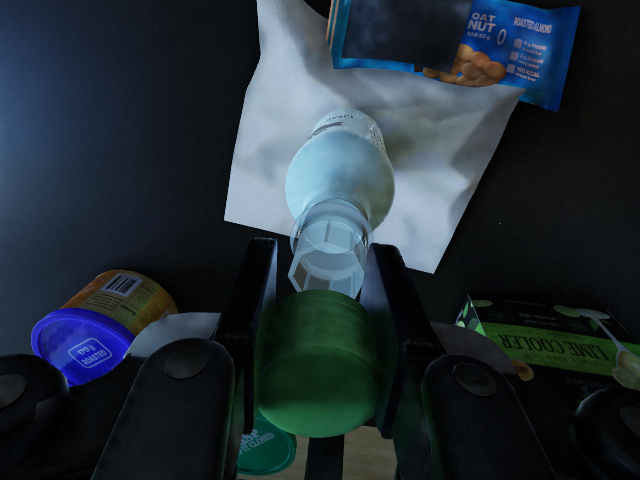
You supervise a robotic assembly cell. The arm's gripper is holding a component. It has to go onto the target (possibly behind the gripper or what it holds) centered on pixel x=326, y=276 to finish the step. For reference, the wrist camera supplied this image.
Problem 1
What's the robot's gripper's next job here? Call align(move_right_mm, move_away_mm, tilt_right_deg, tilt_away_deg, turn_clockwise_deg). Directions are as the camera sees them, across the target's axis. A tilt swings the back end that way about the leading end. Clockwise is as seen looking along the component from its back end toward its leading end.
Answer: align(-0.2, -5.7, -6, 1, 0)
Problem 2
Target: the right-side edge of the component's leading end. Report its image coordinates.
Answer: (373,339)
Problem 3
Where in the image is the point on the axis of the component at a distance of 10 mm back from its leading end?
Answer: (318,368)
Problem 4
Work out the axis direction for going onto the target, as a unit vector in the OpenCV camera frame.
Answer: [0.10, -0.46, 0.88]
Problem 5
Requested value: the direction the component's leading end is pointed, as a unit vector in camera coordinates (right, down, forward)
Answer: [0.00, -0.45, 0.89]
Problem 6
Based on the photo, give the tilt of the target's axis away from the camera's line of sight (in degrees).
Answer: 34
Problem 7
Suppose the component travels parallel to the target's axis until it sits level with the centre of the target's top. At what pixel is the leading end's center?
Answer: (324,293)
